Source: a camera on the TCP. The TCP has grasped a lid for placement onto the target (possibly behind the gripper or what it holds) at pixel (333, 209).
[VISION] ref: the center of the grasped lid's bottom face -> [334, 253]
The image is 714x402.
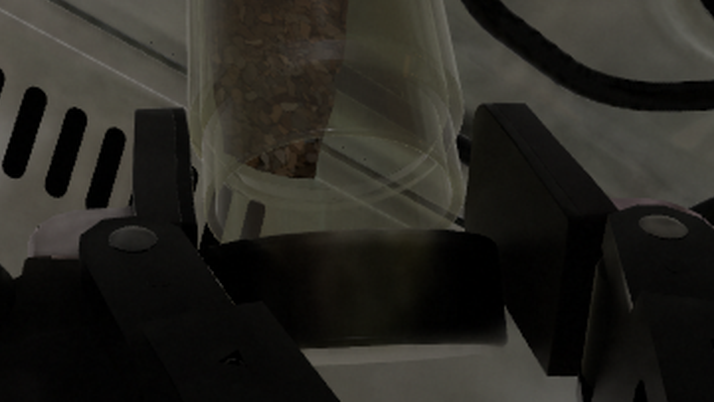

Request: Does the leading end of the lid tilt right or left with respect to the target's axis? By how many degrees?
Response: right, 1°
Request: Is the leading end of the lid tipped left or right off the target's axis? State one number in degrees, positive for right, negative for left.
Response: 1
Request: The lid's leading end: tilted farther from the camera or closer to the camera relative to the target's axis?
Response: closer
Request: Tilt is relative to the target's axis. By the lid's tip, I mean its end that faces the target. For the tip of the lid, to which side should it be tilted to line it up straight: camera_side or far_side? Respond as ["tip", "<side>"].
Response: ["tip", "far_side"]
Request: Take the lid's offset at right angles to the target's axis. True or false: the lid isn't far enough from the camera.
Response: True
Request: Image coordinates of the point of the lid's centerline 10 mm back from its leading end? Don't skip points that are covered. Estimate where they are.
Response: [340, 326]
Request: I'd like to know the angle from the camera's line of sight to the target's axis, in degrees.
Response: 57°
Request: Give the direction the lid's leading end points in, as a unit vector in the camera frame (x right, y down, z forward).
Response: [-0.04, -0.96, 0.27]
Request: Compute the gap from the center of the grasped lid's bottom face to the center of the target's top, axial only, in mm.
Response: 10.1 mm
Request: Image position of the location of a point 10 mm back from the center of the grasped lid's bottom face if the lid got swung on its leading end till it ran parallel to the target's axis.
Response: [340, 318]
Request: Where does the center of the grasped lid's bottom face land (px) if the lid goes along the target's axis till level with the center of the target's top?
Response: [328, 192]
